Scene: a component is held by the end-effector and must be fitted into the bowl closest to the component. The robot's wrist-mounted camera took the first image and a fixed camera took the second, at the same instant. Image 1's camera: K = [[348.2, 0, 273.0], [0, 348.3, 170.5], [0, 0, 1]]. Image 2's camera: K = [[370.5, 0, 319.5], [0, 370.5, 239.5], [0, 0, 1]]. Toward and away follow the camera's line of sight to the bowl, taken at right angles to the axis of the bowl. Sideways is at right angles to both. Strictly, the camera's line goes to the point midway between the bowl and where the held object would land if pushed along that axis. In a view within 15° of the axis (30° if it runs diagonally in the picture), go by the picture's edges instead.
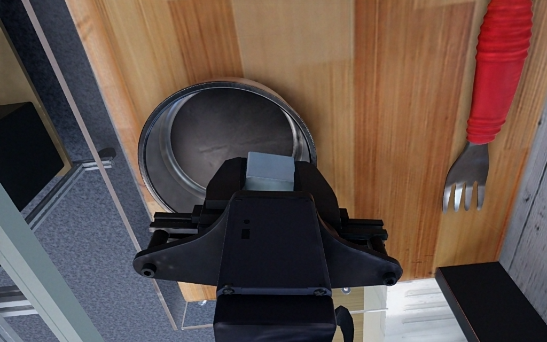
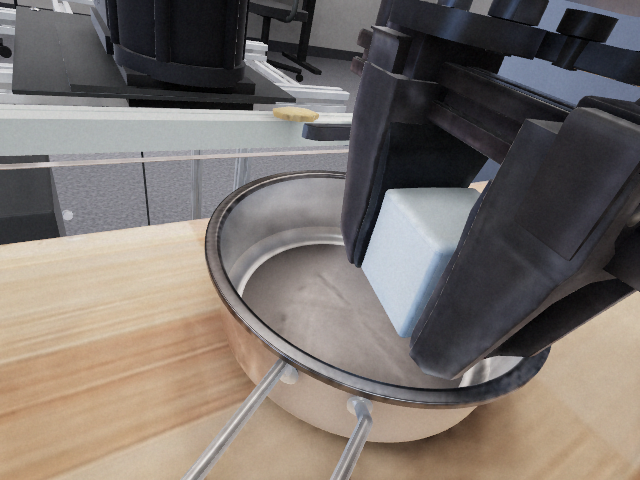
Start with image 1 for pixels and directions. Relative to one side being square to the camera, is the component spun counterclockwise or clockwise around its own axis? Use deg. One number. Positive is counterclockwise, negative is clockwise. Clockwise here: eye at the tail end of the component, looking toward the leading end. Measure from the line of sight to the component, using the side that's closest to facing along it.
-7

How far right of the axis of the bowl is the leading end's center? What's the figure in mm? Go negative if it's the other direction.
21.5

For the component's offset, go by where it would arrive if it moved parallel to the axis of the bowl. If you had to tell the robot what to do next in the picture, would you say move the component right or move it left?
I'd say move it left.

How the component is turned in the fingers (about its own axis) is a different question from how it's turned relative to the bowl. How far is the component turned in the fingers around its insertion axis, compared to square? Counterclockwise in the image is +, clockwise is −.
-5°

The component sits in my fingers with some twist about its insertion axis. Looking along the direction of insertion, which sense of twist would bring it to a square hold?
Counterclockwise

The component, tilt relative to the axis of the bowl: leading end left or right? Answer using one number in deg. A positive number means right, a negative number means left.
0
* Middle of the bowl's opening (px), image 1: (228, 168)
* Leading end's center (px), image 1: (268, 172)
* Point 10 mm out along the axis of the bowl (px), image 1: (226, 179)
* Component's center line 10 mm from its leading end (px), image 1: (268, 184)
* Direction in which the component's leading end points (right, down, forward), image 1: [0.00, -0.56, 0.83]
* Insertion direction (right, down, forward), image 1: [-0.02, -0.53, 0.85]
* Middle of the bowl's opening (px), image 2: (379, 246)
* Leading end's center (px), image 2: (423, 294)
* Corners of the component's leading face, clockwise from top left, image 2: (358, 265), (440, 261), (495, 327), (399, 340)
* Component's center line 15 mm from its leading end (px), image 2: (445, 245)
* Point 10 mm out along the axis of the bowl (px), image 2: (390, 217)
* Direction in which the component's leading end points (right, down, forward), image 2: [-0.17, 0.80, 0.57]
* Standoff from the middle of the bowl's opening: 2.1 mm
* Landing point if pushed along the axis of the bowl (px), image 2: (420, 301)
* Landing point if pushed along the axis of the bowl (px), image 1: (268, 170)
